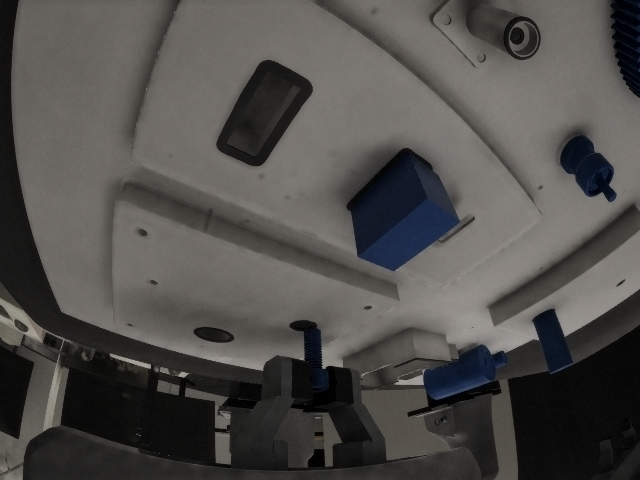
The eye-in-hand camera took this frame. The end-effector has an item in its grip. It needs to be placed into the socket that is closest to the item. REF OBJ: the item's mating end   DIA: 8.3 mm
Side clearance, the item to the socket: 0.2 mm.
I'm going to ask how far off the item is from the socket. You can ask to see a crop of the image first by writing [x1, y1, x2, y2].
[270, 300, 370, 400]
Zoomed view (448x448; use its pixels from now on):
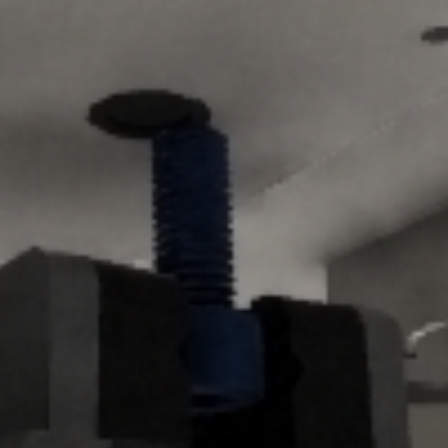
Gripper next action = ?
Shift the item 4.1 mm left and 4.2 mm toward the camera. Then guide it straight in.
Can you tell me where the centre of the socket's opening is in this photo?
(149, 116)
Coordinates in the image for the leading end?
(189, 137)
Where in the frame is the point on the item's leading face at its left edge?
(150, 138)
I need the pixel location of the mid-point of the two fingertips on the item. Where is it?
(190, 285)
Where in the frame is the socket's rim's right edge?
(192, 116)
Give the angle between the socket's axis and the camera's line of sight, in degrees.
67 degrees
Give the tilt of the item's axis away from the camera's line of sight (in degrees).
66 degrees
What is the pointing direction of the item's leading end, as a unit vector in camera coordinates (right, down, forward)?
[-0.04, -0.75, 0.66]
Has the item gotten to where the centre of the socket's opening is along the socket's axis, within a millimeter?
yes
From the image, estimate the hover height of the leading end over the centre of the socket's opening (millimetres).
0.7 mm
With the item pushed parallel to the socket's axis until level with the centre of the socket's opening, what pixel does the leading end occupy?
(189, 131)
